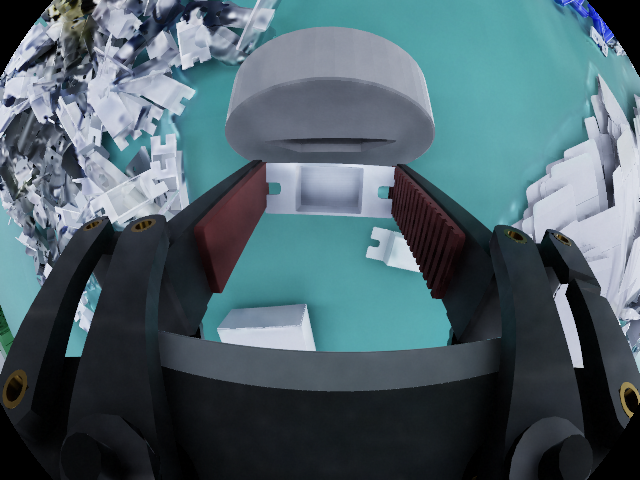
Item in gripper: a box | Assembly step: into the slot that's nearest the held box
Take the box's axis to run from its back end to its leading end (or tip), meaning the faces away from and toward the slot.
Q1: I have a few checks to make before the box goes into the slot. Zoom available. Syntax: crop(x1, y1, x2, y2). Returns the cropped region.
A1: crop(210, 70, 420, 280)
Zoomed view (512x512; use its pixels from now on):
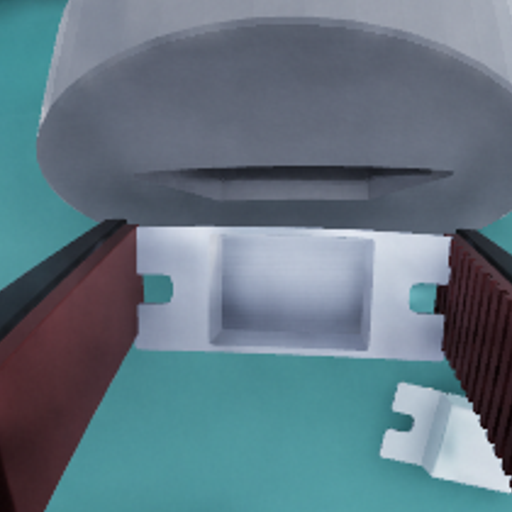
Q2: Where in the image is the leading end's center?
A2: (293, 225)
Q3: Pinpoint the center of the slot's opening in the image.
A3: (292, 183)
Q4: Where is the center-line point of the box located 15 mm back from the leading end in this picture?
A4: (291, 298)
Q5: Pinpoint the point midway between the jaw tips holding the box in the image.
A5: (290, 270)
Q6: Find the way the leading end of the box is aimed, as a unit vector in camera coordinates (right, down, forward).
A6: [0.02, -0.93, -0.37]
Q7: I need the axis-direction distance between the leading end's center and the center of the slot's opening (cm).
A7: 0.85
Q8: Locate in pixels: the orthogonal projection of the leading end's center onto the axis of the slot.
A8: (292, 222)
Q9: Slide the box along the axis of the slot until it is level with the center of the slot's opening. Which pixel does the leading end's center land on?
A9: (293, 187)
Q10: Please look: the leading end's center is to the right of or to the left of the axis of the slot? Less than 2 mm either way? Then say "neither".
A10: neither
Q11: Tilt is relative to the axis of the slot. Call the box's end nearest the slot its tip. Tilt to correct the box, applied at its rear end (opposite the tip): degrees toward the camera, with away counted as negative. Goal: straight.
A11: 25.4°
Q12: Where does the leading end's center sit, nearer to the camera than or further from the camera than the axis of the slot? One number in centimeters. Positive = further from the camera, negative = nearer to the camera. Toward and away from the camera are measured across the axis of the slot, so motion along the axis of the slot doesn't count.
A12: 0.18
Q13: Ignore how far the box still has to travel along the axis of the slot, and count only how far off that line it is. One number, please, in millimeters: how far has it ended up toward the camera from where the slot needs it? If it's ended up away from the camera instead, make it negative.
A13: -1.8 mm
